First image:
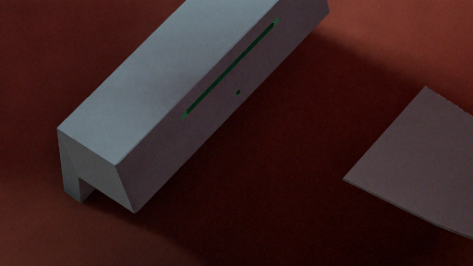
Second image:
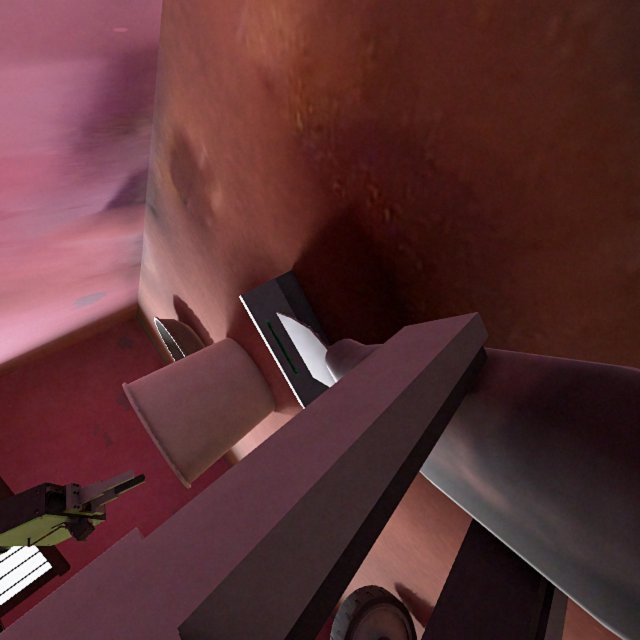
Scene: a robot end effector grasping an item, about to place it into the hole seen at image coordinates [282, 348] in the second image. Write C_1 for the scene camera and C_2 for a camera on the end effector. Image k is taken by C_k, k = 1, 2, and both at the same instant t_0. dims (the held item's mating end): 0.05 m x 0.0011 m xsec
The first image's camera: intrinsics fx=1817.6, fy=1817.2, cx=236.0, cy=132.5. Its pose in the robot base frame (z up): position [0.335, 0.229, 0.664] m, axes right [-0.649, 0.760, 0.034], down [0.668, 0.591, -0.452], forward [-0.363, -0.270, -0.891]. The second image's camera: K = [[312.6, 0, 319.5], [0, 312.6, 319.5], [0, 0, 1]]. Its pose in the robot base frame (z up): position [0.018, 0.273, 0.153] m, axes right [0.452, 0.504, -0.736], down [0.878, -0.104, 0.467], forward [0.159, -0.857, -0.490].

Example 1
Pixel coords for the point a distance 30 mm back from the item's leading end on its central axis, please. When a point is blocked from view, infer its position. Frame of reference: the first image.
[450, 169]
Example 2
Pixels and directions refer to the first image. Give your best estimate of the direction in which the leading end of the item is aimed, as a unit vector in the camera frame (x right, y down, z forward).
[-0.75, -0.44, 0.50]
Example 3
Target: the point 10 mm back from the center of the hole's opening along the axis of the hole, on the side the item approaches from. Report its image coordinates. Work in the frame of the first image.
[250, 79]
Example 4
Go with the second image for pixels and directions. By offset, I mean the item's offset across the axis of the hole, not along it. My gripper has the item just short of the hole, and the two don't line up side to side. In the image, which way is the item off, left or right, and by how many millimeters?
Left, 2.8 mm
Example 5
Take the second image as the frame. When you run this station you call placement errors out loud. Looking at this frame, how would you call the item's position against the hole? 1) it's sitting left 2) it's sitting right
1
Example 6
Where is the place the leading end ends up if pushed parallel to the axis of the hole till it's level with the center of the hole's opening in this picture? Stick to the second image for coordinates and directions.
[279, 337]
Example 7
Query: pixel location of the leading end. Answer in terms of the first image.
[384, 132]
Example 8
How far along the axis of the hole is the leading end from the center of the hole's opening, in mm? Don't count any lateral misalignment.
67.2 mm
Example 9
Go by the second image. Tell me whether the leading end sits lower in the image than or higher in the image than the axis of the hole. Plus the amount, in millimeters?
Higher, 9.6 mm
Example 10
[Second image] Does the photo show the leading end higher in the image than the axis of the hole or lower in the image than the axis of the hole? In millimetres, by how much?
Higher, 9.6 mm
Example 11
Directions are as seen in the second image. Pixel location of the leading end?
[295, 345]
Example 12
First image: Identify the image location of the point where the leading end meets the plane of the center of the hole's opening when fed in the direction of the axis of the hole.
[248, 54]
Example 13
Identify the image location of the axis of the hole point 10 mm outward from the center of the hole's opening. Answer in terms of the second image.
[284, 349]
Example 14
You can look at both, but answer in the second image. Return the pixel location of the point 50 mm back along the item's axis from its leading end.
[316, 355]
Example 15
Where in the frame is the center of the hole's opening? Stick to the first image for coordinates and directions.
[230, 67]
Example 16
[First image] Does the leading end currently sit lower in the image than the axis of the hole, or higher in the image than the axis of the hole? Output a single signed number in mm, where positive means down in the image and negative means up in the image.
-7.7
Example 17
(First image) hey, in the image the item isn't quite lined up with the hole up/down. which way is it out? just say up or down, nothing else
up
